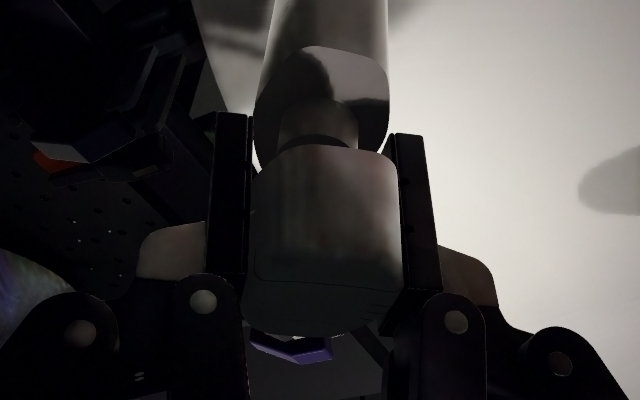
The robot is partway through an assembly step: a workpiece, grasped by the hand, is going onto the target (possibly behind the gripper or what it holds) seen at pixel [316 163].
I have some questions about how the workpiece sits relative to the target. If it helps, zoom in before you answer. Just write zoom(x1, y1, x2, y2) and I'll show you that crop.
zoom(170, 30, 510, 370)
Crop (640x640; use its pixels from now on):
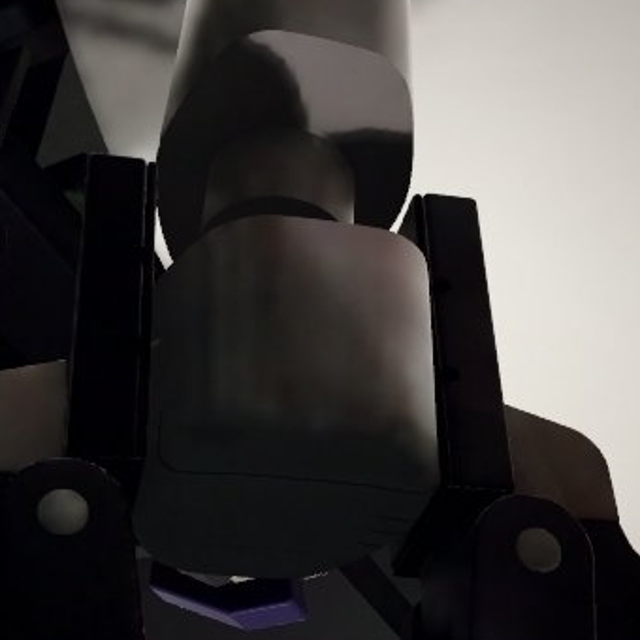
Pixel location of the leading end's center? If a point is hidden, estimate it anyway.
[277, 330]
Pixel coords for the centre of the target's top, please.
[276, 251]
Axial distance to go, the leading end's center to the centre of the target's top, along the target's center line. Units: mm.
14.1 mm
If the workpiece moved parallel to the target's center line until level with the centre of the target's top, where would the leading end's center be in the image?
[283, 235]
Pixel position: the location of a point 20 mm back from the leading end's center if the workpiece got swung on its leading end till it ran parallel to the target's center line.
[267, 487]
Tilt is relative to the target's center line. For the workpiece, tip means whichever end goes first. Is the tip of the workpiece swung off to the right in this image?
No.
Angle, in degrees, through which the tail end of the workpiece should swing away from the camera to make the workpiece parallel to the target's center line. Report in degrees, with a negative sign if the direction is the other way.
-10
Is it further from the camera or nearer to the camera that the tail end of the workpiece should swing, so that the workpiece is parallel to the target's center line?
nearer
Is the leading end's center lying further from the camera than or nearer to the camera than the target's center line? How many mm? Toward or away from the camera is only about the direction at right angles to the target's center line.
nearer, 2.8 mm
